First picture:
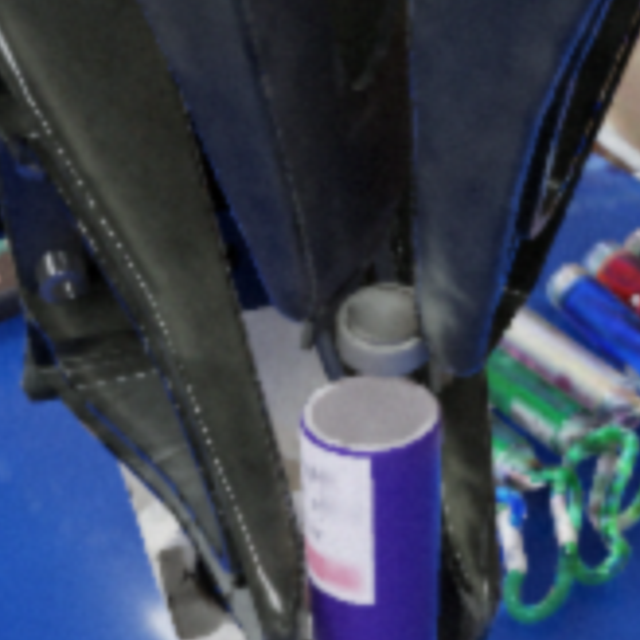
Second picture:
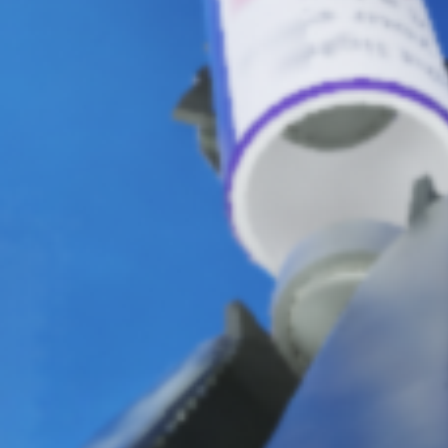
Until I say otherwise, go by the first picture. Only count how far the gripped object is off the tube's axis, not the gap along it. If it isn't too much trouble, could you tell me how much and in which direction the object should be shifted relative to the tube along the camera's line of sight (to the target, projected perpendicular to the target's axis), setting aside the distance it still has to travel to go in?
0.9 mm toward the camera
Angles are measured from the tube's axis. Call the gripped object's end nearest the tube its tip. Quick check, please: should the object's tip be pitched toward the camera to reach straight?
Yes
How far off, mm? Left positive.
-1.6 mm
